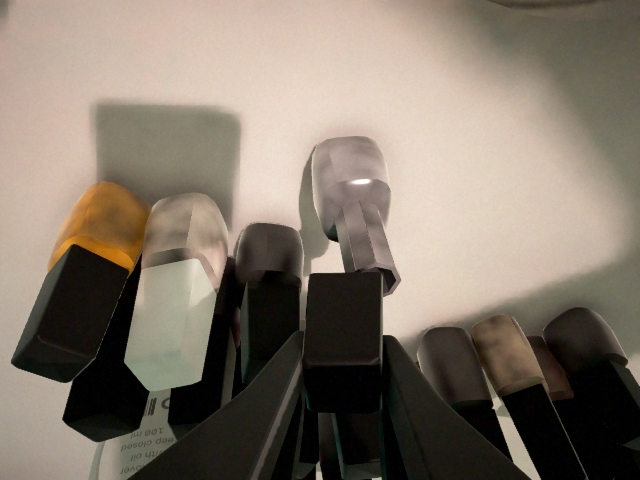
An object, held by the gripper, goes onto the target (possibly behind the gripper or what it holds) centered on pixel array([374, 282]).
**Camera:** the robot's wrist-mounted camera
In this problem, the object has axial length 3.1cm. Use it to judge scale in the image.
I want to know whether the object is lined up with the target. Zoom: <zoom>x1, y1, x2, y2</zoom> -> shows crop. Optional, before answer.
<zoom>220, 220, 480, 480</zoom>
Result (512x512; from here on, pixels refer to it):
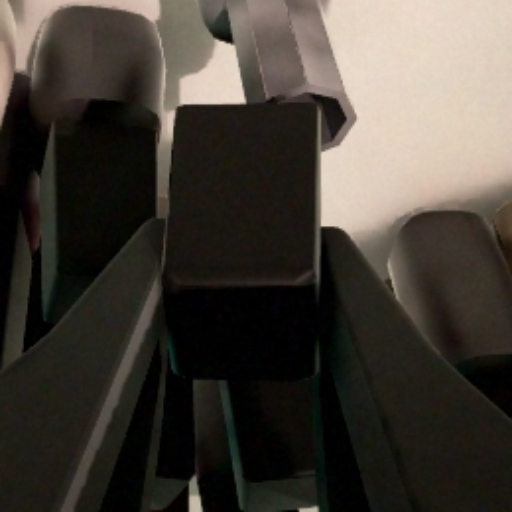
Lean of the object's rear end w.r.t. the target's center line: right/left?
Left
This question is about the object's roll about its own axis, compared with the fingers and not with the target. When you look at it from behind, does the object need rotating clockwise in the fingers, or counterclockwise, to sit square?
clockwise
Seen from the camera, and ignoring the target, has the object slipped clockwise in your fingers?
No
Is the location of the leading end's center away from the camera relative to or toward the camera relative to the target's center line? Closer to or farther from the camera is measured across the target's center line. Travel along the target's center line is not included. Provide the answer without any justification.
Away
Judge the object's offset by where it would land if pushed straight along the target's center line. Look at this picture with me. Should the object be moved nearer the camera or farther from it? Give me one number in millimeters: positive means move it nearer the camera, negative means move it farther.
+1.2 mm
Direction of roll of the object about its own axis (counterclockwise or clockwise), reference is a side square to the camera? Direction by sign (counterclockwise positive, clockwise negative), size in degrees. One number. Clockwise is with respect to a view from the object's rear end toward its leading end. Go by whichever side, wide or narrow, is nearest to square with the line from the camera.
5
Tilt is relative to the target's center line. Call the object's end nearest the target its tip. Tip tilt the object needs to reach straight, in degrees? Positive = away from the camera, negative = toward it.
-14°
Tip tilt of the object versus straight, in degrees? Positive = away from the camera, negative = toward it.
+14°
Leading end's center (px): (249, 163)
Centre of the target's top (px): (304, 123)
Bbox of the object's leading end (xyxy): [173, 102, 321, 219]
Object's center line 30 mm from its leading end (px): (241, 326)
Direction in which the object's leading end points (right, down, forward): [0.08, -0.47, 0.88]
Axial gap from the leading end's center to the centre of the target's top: 4.1 mm
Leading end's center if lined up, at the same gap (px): (309, 144)
